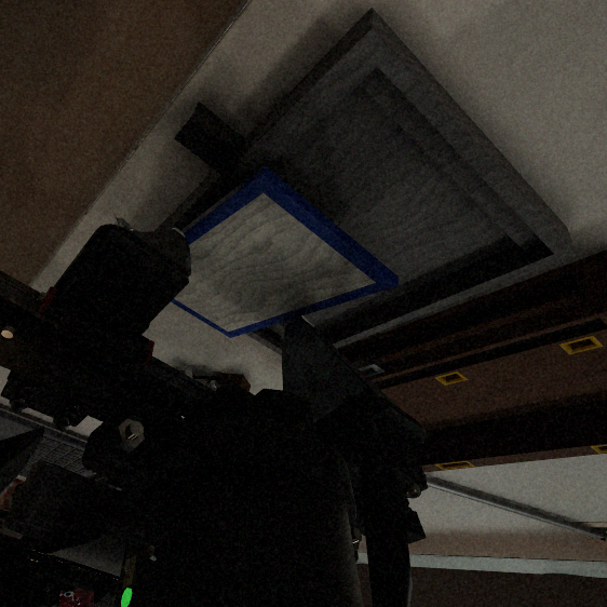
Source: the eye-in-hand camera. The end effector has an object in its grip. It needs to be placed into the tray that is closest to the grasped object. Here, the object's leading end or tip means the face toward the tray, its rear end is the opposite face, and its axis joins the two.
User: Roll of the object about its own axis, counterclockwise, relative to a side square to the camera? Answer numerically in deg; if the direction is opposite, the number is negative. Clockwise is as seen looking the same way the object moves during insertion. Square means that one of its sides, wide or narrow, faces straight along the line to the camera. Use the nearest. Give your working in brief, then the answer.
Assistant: Across its leading end, its midline runs from (181,229) to (298,309)
Square to the camera, that would run from (172,246) to (316,298)
So it's rolled about 27° clockwise
So: -27
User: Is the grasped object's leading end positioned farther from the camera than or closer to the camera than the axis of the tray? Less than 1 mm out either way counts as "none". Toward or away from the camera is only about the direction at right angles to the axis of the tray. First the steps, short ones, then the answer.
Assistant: Leading end at (244,272), tray at (322,263)
Gap along the axis ≈ 10.3 mm
Pushed straight in, it lands at (248,256)
Its miss has a component of 5.6 px farther from the camera
Scale that way ≈ 1.41 px/mm
Offset = 5.6 / 1.41 = 4.0 mm
So: farther
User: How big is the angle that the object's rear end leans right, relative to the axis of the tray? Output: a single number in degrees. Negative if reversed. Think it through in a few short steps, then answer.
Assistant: Leading end at (244,272)
10 mm back along its center line: (237,289)
If it were straight, that would be at (240,288)
The difference has a component of 2.2 px left
At about 2.18 px/mm, that's 2.2 / 2.18 = 1.0 mm
Its rear end leans asin(1.0 / 10) = 6° that way, so its leading end points right
So: -6
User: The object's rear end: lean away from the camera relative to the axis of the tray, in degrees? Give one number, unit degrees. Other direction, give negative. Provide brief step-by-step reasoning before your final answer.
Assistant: Leading end at (244,272)
10 mm back along its center line: (237,289)
If it were straight, that would be at (240,288)
The difference has a component of 1.7 px farther from the camera
At about 1.34 px/mm, that's 1.7 / 1.34 = 1.3 mm
Its rear end leans asin(1.3 / 10) = 7° that way, so its leading end points closer to the camera
So: 7
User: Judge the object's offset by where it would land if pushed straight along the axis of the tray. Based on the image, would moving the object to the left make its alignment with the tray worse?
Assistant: Yes
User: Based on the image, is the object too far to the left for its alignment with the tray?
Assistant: Yes
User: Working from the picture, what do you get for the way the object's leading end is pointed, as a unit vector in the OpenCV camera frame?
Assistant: [0.30, -0.81, 0.50]
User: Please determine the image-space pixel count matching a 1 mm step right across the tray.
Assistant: 2.2
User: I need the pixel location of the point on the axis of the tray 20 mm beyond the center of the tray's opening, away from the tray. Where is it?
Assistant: (319,296)
